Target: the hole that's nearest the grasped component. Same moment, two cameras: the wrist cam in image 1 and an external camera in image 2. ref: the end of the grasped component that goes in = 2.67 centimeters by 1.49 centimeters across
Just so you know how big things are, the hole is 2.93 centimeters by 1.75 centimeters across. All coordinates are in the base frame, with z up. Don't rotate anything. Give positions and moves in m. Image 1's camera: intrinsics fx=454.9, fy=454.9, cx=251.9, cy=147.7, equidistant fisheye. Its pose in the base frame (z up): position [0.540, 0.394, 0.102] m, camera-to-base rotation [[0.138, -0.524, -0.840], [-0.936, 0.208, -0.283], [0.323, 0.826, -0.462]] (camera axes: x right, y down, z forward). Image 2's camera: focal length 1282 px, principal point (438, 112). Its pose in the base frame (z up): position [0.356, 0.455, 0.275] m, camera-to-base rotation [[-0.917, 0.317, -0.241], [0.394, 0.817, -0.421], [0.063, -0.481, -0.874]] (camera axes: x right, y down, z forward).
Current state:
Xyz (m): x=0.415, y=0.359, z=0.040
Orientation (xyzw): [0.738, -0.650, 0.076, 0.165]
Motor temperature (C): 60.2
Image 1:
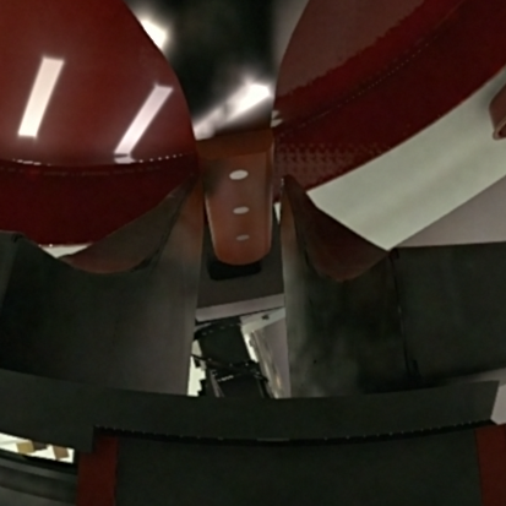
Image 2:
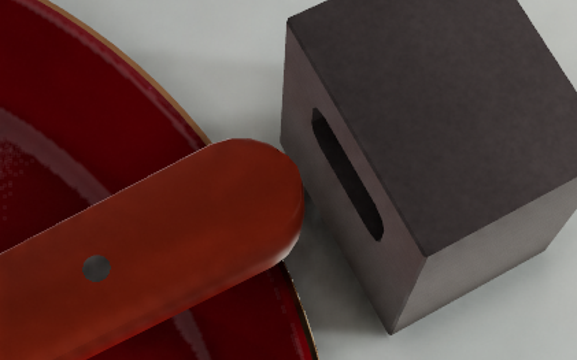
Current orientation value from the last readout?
[0.738, -0.650, 0.076, 0.165]
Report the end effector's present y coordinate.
0.359
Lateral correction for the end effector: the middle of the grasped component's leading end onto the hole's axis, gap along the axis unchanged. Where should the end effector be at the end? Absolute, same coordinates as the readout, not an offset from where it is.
x=0.414, y=0.364, z=0.042
